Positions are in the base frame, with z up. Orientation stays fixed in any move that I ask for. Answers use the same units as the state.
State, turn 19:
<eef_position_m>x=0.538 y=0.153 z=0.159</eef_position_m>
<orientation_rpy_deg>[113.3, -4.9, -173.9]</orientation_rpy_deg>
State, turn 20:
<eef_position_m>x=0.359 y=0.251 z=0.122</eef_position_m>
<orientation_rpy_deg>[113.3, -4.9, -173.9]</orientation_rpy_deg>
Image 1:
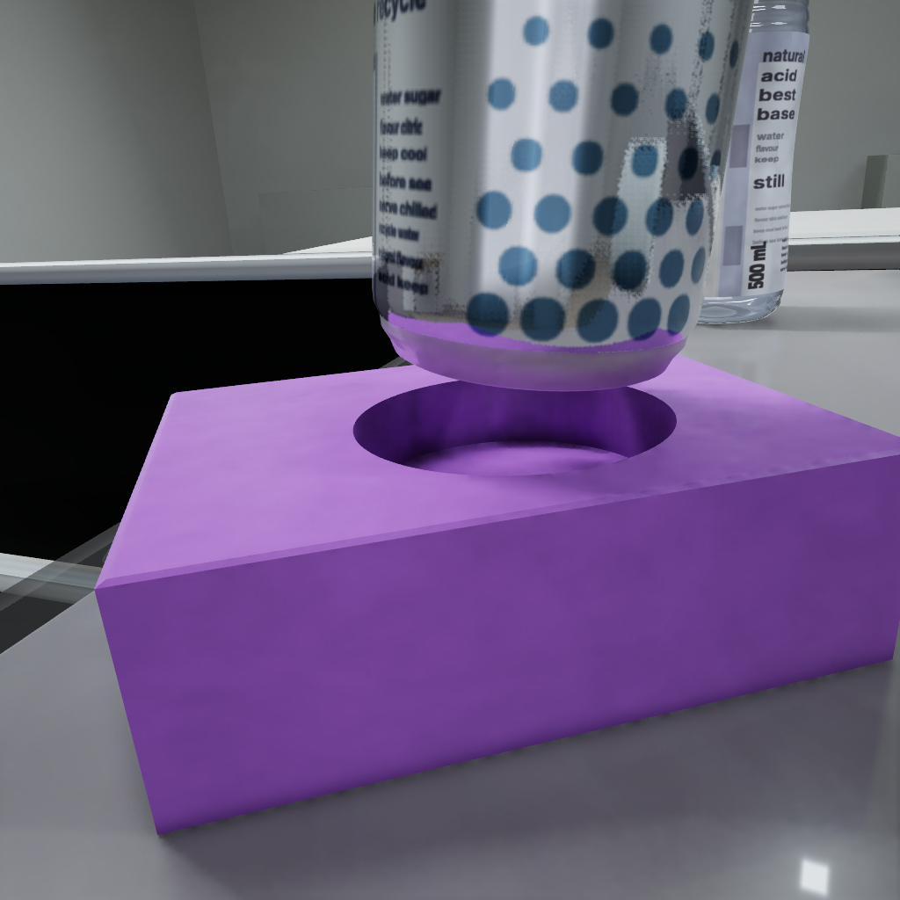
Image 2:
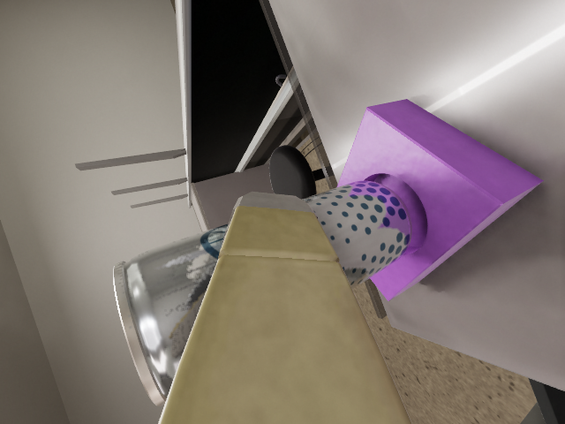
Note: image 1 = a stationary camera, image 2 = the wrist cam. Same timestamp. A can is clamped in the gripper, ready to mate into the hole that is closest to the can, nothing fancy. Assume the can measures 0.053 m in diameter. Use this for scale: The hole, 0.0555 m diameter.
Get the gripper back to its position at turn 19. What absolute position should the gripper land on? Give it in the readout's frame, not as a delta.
x=0.538 y=0.153 z=0.159
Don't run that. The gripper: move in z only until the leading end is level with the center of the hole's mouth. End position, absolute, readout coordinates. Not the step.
x=0.359 y=0.251 z=0.111
